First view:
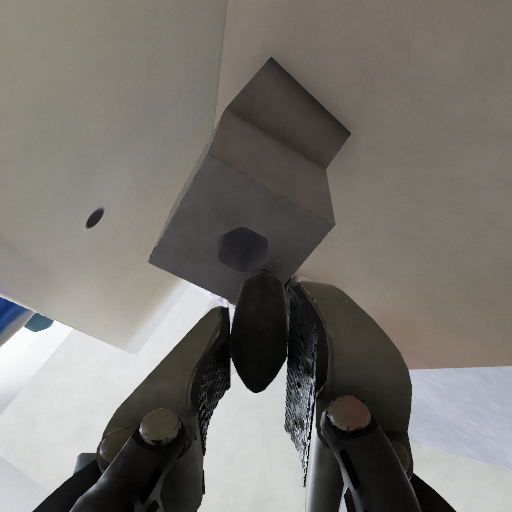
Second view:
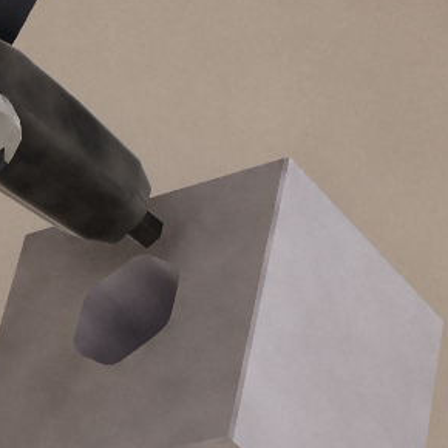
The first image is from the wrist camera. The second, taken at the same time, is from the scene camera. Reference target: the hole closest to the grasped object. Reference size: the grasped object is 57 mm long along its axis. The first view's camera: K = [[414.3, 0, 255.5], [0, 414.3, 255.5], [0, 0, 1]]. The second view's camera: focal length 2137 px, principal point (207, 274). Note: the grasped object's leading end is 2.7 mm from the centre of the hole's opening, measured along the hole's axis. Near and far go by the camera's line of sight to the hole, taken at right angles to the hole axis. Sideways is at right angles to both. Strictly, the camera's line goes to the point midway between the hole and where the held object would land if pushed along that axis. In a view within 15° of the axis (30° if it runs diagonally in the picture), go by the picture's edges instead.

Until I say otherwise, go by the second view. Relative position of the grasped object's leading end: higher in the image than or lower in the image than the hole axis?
Higher
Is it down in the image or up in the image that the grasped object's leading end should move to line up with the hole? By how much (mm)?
Down, 11.4 mm
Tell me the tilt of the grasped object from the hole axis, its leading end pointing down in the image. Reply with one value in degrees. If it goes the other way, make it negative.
-5
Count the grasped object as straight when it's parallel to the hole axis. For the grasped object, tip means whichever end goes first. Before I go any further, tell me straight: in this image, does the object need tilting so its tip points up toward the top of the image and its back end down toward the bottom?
No
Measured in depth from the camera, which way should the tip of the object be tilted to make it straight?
Away from the camera
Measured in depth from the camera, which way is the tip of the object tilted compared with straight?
Toward the camera
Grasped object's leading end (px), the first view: (263, 275)
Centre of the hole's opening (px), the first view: (242, 250)
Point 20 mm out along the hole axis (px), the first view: (237, 283)
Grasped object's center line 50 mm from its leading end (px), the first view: (257, 370)
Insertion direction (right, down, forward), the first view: [0.06, -0.59, 0.81]
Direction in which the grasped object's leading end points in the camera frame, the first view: [0.05, -0.51, 0.86]
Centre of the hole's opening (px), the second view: (126, 308)
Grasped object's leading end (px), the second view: (150, 233)
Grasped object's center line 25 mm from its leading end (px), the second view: (42, 149)
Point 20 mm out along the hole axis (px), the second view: (48, 237)
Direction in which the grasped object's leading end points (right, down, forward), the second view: [0.64, 0.50, 0.58]
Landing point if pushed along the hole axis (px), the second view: (160, 242)
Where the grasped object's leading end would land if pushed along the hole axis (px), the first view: (264, 270)
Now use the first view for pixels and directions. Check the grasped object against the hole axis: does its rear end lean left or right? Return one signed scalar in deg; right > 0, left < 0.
0
